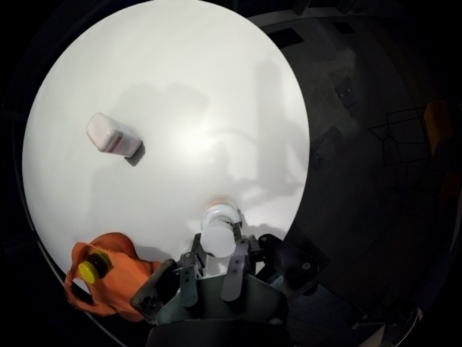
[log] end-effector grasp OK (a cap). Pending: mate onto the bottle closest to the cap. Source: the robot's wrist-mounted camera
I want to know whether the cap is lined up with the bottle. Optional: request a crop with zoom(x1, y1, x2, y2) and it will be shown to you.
zoom(170, 180, 270, 280)
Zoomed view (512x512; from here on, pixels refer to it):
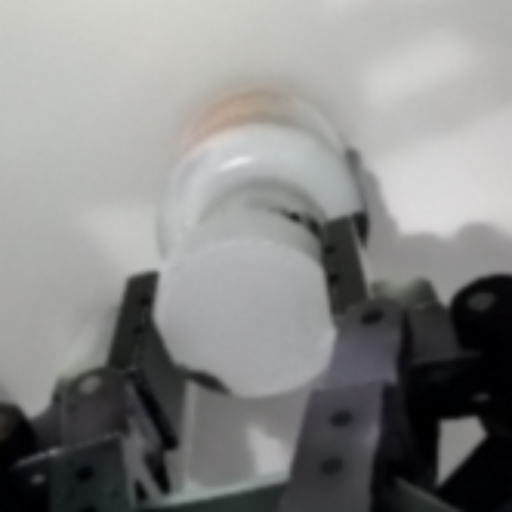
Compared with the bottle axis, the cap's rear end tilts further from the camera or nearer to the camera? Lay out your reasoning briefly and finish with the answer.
If it were straight, the cap would be seen about 22° from end-on
It's seen about 32° from end-on
Its rear end leans 32 - 22 = 10° further from the camera, so its leading end points nearer to the camera
Answer: further
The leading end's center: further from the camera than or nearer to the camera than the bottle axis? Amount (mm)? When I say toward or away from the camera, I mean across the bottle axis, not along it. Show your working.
Leading end at (250, 282), bottle at (263, 262)
Gap along the axis ≈ 13.8 mm
Pushed straight on, it lands at (250, 261)
Its miss has a component of 1.3 px nearer to the camera
Scale that way ≈ 3.92 px/mm
Offset = 1.3 / 3.92 = 0.3 mm
Answer: nearer, 0.3 mm
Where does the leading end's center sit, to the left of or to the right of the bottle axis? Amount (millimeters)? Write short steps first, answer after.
Leading end at (250, 282), bottle at (263, 262)
Gap along the axis ≈ 13.8 mm
Pushed straight on, it lands at (250, 261)
Its miss has a component of 12.9 px to the left
Scale that way ≈ 4.28 px/mm
Offset = 12.9 / 4.28 = 3.0 mm
Answer: left, 3.0 mm
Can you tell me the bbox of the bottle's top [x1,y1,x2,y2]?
[195, 198, 331, 322]
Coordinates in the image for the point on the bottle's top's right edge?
(332, 261)
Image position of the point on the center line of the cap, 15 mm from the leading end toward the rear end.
(249, 320)
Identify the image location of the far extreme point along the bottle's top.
(263, 324)
